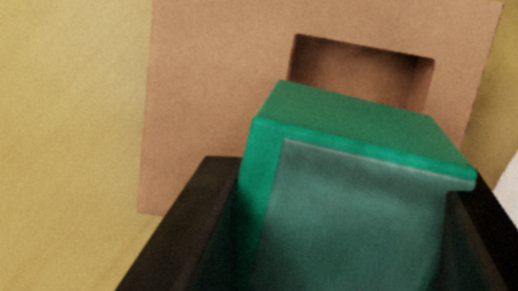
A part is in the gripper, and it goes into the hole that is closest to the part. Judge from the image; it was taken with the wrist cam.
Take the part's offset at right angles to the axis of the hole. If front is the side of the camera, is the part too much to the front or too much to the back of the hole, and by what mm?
Too much to the back, 5.0 mm.
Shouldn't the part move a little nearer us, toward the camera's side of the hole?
Yes
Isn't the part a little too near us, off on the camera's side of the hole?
No
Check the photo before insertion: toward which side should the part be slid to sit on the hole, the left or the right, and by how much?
The right, 5.2 mm
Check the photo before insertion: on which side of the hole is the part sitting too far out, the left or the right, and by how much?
The left, 5.2 mm
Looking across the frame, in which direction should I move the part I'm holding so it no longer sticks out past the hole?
To the right.
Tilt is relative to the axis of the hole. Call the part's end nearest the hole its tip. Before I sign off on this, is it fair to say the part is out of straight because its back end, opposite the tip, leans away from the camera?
No
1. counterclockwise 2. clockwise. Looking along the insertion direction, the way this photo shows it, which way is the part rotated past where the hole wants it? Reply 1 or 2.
2
